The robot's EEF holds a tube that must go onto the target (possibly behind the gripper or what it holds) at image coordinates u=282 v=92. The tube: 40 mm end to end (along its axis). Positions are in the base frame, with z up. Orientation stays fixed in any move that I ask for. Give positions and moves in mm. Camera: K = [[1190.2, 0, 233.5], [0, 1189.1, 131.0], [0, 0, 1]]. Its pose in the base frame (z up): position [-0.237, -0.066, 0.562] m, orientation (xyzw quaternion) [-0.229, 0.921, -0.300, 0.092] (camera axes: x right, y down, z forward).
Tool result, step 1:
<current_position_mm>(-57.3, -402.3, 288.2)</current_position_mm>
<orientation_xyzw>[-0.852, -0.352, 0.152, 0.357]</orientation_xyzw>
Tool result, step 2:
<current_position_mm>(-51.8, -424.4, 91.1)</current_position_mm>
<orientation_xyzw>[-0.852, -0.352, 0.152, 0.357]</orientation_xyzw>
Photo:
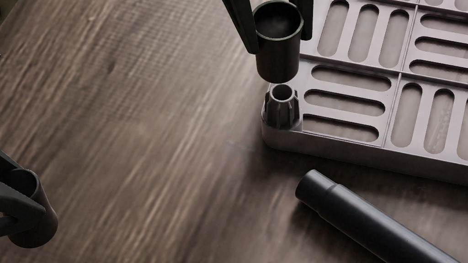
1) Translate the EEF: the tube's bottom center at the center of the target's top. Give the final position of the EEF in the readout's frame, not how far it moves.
(-50.4, -432.4, 60.8)

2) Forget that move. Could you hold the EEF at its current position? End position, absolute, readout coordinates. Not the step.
(-51.8, -424.4, 91.1)
